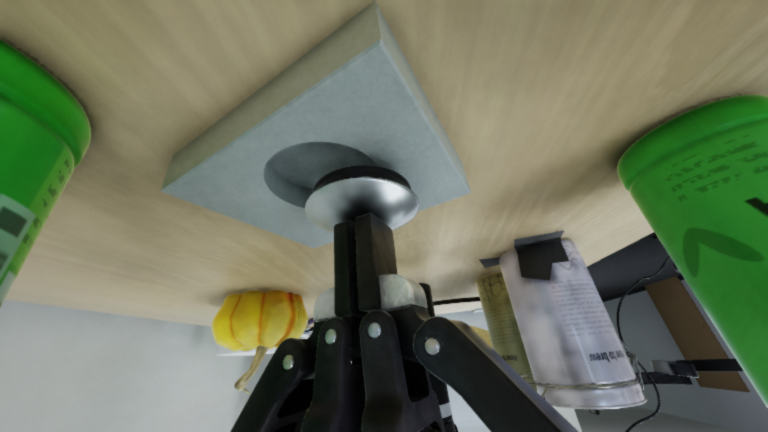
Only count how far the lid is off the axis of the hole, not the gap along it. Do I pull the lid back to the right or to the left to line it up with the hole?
left

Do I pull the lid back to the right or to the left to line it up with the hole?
left

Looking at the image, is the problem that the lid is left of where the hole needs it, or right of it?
It's right of it.
